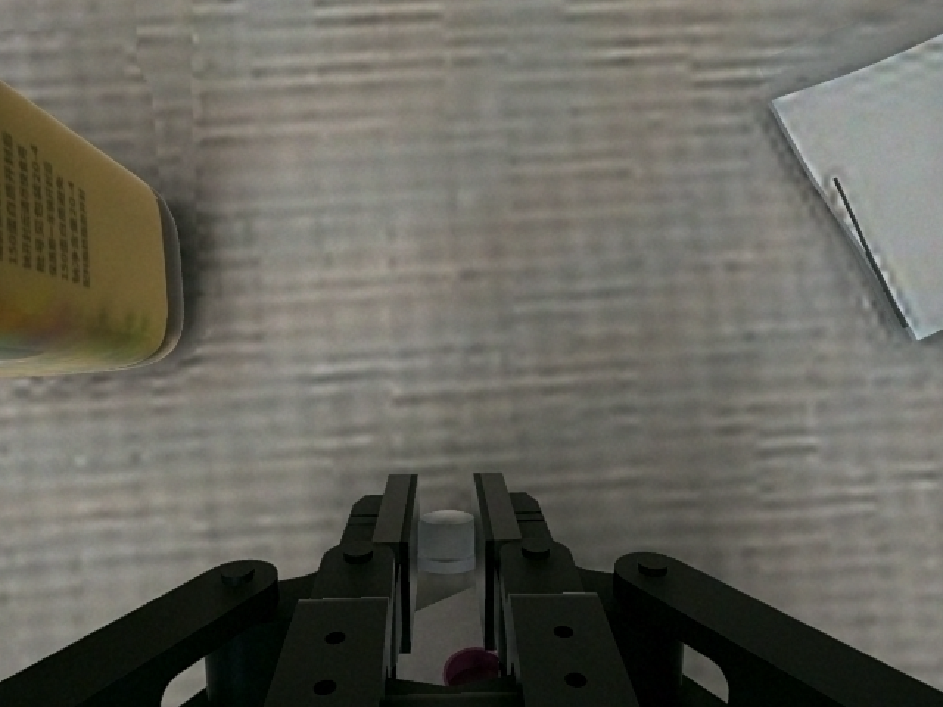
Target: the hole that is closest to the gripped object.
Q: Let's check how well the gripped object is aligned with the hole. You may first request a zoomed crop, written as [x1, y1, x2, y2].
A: [290, 397, 600, 707]
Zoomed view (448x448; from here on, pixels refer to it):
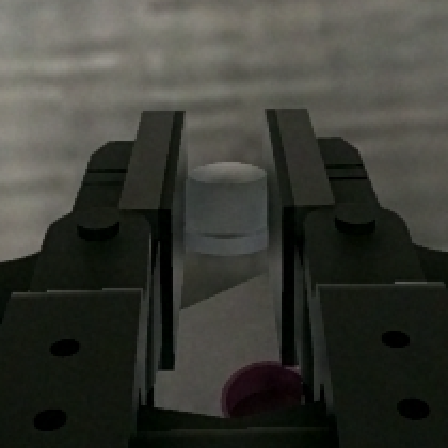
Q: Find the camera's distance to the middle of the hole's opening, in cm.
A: 19.0 cm
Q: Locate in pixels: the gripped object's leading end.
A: [227, 240]
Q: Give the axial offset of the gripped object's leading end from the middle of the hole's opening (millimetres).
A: 38.6
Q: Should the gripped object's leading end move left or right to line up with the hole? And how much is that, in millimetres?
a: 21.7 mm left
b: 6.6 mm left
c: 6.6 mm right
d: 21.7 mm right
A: c
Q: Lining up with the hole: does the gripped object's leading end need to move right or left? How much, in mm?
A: 6.6 mm right
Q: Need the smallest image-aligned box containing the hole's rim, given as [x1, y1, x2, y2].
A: [226, 365, 312, 437]
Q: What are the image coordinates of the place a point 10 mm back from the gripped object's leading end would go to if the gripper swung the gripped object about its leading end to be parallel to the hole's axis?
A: [226, 189]
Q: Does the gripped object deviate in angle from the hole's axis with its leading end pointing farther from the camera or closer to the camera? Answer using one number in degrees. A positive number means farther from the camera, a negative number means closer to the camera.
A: -23
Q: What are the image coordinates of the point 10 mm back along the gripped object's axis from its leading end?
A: [227, 176]
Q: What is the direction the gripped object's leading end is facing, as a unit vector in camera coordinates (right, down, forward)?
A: [0.00, 1.00, 0.04]
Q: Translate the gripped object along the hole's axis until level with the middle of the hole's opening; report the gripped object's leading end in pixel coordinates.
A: [231, 412]
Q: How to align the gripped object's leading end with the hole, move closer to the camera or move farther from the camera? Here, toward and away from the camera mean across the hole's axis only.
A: Farther
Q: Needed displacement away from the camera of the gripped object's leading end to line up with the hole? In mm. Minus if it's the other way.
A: +2.3
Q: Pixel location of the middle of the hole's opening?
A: [269, 400]
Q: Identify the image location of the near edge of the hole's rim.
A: [270, 438]
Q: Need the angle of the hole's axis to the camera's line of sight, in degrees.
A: 39
